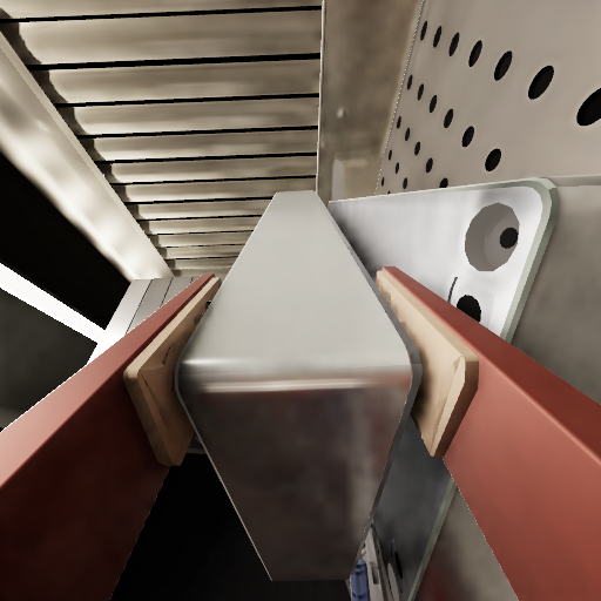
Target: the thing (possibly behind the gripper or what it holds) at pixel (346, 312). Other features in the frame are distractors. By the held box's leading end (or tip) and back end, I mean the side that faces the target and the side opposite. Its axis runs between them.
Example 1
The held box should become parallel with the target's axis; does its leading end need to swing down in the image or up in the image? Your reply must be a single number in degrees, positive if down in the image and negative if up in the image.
1
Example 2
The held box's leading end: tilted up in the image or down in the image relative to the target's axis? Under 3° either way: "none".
none
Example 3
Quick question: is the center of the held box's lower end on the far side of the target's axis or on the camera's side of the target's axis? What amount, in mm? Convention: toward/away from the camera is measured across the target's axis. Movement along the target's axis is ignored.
Can't tell exactly from this view: probably between 5 mm to the far side and 25 mm to the far side. A closer look or another angle would help.
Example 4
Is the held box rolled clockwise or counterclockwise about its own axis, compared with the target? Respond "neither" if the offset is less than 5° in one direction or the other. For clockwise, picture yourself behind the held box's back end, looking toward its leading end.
Clockwise
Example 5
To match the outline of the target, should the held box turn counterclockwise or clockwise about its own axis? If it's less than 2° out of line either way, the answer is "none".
Counterclockwise
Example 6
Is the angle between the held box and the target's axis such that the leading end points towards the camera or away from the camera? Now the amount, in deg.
0°
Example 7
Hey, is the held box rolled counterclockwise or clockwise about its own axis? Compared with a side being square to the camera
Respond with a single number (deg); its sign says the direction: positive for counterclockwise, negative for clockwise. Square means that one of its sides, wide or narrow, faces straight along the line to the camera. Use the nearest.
-36
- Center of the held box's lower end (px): [327, 316]
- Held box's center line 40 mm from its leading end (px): [278, 318]
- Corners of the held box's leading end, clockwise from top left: [315, 191], [427, 364], [353, 576], [316, 310]
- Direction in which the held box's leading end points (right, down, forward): [1.00, -0.05, -0.01]
